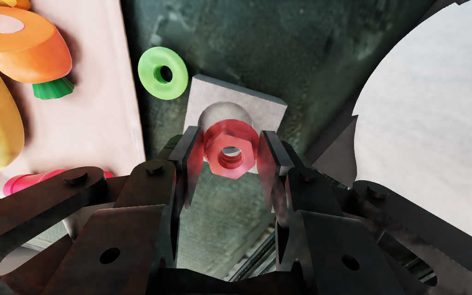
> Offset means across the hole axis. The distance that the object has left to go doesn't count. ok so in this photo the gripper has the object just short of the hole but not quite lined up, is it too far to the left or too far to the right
too far to the right

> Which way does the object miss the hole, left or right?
right

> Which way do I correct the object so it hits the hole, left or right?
left
